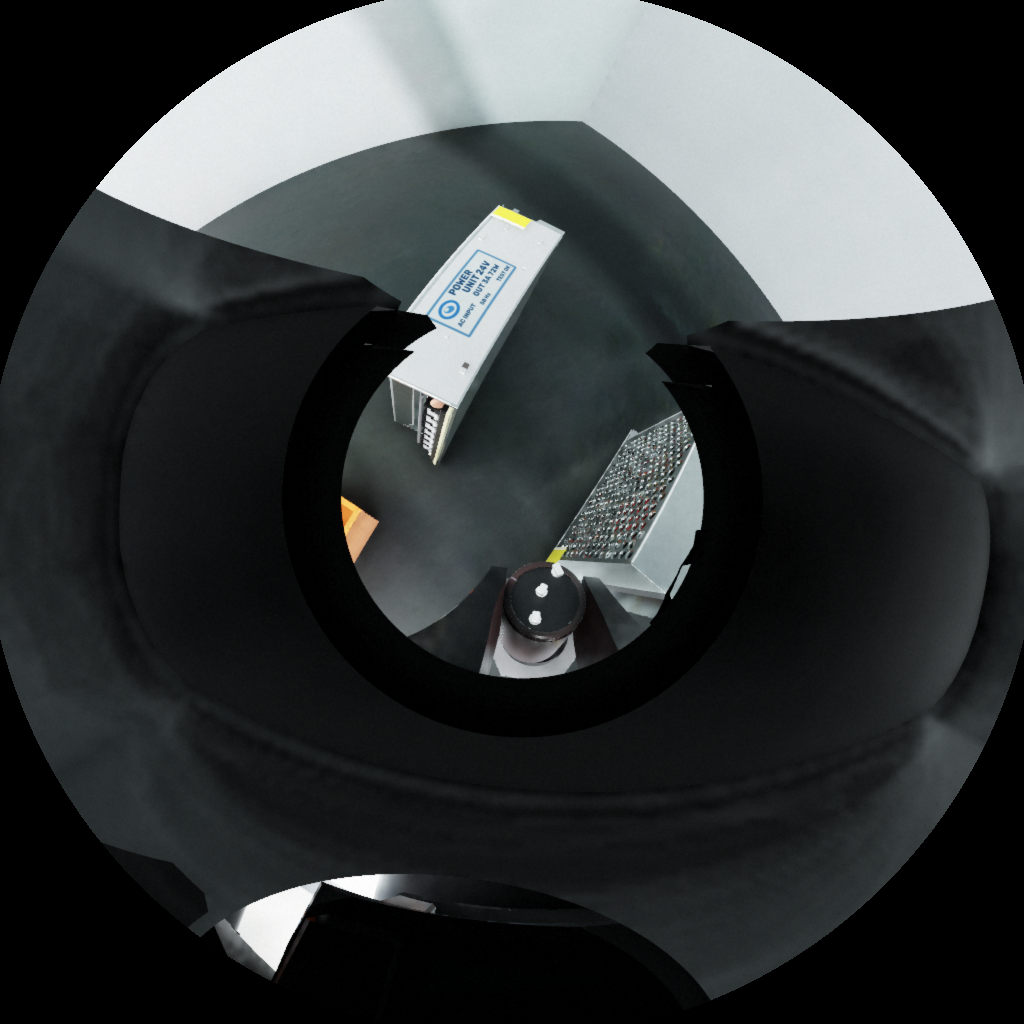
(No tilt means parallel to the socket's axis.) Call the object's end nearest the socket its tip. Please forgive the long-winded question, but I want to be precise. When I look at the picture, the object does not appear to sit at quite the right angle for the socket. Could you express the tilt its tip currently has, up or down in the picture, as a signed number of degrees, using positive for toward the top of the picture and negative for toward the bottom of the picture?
-17°
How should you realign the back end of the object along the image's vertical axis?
Tilt it down
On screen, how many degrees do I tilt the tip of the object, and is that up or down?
17°, up
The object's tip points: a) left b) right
a
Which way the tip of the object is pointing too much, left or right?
It points too much to the left.
